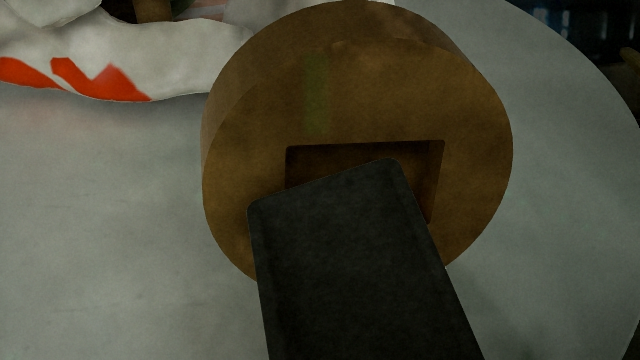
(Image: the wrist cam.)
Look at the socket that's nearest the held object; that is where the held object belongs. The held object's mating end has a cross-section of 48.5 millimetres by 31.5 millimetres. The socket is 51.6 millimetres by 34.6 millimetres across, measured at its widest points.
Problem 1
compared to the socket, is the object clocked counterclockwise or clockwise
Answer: counterclockwise
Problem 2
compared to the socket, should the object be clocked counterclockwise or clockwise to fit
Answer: clockwise
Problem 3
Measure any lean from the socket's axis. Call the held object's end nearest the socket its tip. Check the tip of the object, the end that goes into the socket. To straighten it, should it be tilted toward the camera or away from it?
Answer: Away from it
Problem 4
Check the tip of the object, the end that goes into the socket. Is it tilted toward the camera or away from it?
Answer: Toward the camera
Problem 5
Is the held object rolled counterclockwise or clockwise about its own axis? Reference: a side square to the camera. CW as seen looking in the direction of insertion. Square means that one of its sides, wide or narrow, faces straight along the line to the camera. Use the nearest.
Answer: Counterclockwise
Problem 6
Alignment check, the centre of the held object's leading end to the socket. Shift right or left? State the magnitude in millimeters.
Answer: Right, 12 mm
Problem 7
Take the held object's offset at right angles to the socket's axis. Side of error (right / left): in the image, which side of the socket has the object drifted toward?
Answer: Left
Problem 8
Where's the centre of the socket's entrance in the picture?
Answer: (362, 187)
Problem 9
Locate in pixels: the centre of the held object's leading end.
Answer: (331, 210)
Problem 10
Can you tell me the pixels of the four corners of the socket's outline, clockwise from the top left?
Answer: (285, 145), (445, 139), (429, 224), (283, 234)
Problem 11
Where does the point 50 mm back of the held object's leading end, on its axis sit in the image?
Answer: (369, 343)
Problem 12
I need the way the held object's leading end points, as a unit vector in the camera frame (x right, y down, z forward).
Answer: [-0.19, -0.67, 0.72]
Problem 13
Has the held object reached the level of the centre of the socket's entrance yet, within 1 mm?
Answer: No
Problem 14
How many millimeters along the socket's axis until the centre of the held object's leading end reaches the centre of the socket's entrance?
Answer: 7 mm
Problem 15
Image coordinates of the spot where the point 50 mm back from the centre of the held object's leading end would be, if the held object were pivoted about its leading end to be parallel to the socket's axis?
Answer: (366, 325)
